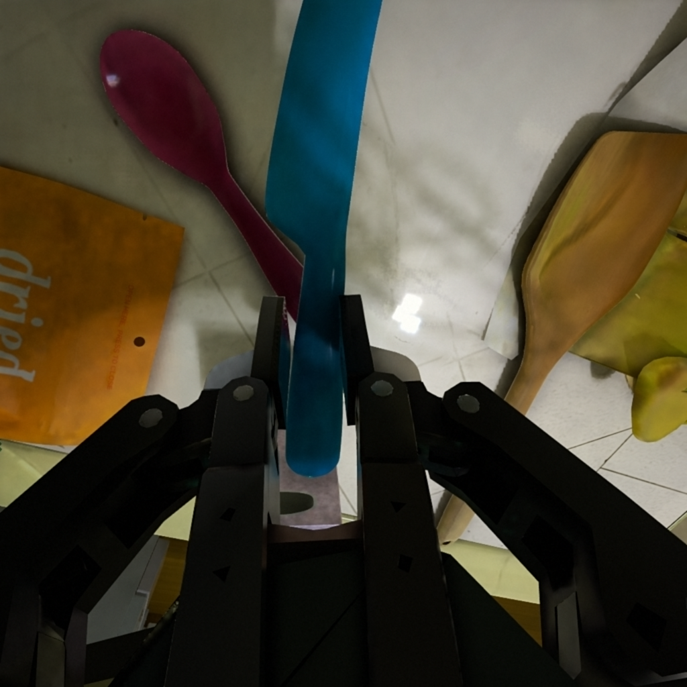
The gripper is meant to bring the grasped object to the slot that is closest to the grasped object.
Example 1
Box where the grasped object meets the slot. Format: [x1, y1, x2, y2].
[140, 290, 380, 530]
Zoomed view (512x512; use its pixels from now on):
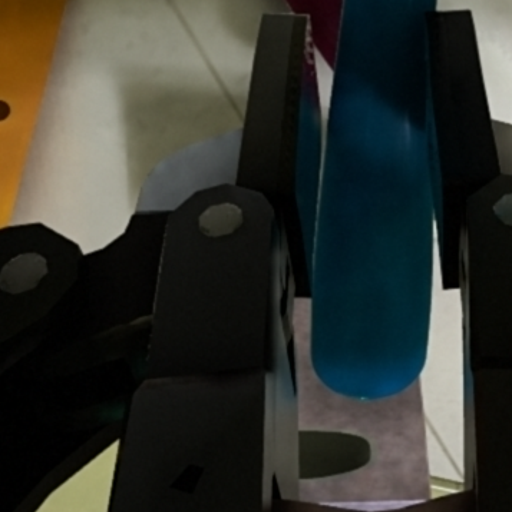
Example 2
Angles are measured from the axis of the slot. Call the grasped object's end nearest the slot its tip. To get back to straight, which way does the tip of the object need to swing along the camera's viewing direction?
Toward the camera
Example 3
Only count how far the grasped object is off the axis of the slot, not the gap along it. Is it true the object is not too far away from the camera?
No
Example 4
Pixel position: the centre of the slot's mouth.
[304, 454]
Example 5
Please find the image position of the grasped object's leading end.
[368, 392]
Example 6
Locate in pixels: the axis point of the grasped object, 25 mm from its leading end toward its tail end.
[372, 302]
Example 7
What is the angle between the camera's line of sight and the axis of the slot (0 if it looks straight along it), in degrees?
39
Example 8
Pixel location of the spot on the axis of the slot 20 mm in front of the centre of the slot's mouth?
[303, 383]
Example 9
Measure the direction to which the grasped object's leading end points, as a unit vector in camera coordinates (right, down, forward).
[-0.08, 0.85, 0.52]
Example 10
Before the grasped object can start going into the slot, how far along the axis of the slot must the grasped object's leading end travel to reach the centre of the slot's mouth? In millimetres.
12.7 mm
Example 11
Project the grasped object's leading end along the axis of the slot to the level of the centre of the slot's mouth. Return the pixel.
[366, 436]
